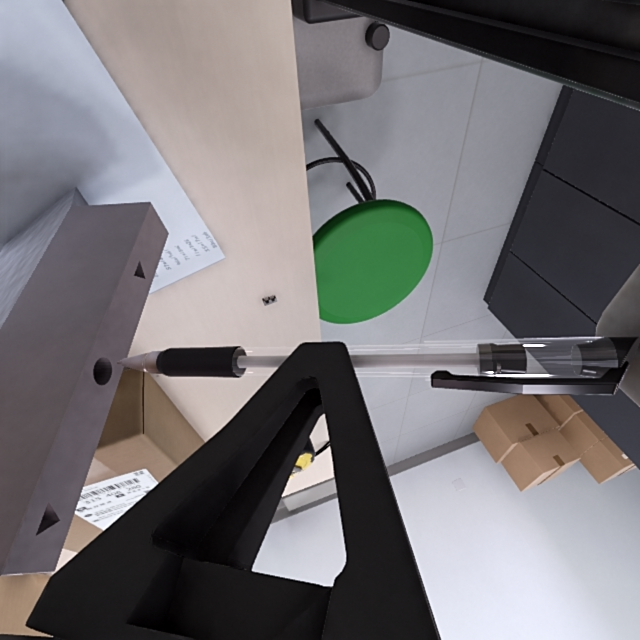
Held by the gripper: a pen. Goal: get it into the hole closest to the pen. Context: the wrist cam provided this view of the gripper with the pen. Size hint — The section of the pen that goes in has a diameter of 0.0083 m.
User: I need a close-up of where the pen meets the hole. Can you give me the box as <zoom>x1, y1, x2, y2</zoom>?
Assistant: <zoom>20, 250, 210, 440</zoom>
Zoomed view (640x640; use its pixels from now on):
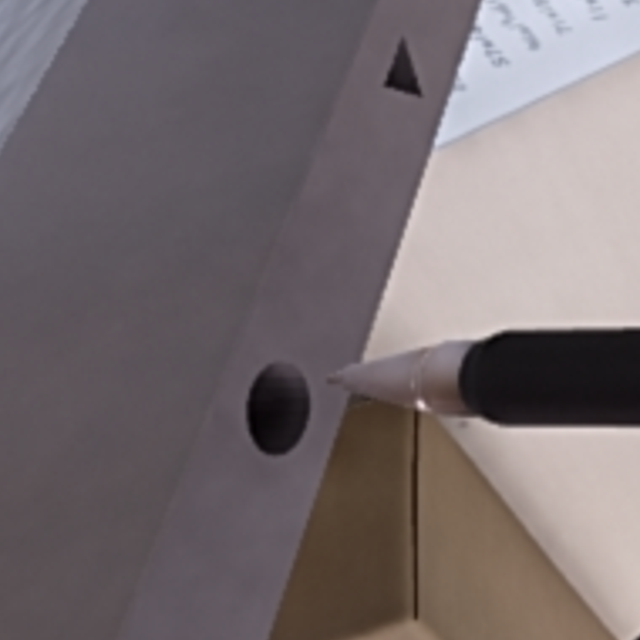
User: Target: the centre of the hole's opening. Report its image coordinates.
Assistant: (279, 408)
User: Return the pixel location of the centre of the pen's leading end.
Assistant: (329, 379)
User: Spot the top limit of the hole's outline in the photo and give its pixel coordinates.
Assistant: (281, 360)
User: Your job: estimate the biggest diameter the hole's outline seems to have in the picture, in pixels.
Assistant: 96
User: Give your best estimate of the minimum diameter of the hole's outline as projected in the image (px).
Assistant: 64
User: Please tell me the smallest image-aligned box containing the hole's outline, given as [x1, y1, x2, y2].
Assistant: [246, 360, 310, 456]
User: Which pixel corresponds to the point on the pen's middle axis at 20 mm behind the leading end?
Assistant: (472, 378)
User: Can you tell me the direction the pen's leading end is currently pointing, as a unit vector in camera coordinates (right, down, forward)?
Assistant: [-0.95, 0.04, 0.31]
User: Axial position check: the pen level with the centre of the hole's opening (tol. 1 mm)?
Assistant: No
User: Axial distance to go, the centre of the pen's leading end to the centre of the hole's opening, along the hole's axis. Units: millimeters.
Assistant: 11 mm
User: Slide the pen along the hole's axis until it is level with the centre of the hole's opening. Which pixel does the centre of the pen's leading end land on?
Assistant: (238, 381)
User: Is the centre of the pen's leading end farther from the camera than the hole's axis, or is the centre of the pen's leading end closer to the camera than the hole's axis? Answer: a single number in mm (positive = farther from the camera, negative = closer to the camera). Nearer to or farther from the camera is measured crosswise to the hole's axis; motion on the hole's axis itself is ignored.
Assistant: -7
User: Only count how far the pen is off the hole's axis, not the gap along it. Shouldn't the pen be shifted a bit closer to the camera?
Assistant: No
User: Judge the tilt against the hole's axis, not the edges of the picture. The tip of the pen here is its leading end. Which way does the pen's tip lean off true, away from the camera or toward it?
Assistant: Away
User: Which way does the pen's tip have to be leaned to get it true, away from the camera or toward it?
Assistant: Toward
